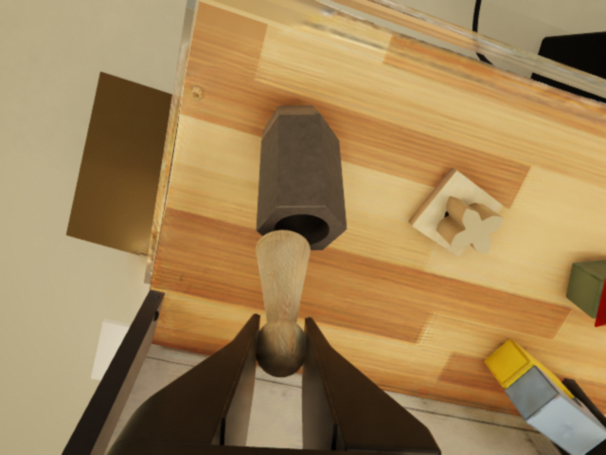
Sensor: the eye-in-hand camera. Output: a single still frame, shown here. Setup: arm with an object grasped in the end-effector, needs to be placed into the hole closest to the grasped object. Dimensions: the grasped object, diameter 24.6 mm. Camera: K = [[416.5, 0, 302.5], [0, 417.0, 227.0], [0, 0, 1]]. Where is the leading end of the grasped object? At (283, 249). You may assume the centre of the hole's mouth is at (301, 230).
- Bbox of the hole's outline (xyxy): [273, 214, 329, 245]
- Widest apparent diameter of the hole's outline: 56 px
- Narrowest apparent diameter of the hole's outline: 31 px
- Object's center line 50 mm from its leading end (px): (281, 345)
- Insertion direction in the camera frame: [-0.01, -0.83, 0.56]
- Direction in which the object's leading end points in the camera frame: [-0.02, -0.67, 0.74]
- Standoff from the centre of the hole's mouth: 6 mm
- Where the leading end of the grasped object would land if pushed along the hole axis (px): (283, 237)
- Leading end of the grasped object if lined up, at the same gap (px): (301, 242)
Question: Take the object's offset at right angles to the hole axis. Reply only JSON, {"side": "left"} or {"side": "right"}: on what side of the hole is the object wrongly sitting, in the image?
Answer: {"side": "left"}
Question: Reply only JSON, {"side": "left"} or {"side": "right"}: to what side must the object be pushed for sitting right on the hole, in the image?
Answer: {"side": "right"}
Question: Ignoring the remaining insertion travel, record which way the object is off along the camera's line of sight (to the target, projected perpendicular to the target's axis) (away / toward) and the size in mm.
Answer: Away, 6 mm
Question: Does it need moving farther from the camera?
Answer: No.
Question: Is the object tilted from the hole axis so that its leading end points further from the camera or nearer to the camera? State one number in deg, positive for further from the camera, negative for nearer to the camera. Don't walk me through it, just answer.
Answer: 14
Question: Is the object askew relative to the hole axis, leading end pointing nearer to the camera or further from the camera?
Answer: Further
